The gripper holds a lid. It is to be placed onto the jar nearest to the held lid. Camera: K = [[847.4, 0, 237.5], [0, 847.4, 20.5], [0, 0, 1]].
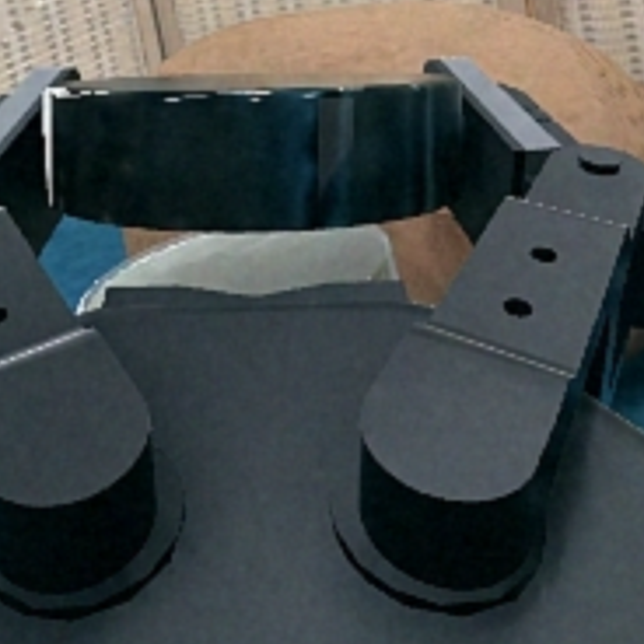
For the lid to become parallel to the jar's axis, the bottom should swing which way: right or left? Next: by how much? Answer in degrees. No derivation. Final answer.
Right, 11°

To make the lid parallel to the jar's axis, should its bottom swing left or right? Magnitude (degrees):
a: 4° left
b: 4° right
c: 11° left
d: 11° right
d

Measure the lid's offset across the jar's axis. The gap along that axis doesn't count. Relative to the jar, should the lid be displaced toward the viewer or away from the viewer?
Away from the viewer

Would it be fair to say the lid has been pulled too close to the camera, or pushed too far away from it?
pulled

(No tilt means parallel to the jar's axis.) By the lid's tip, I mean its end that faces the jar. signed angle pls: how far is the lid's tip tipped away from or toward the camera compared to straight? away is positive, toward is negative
-5°

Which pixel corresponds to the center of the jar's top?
(233, 267)

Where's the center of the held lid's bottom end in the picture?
(254, 188)

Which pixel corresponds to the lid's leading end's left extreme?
(49, 194)

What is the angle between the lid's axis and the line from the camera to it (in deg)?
80°

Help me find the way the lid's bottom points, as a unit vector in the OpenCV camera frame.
[0.02, 1.00, -0.03]

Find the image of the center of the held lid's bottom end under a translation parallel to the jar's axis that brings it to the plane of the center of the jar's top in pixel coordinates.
(278, 299)

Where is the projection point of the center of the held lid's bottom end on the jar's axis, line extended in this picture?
(211, 169)
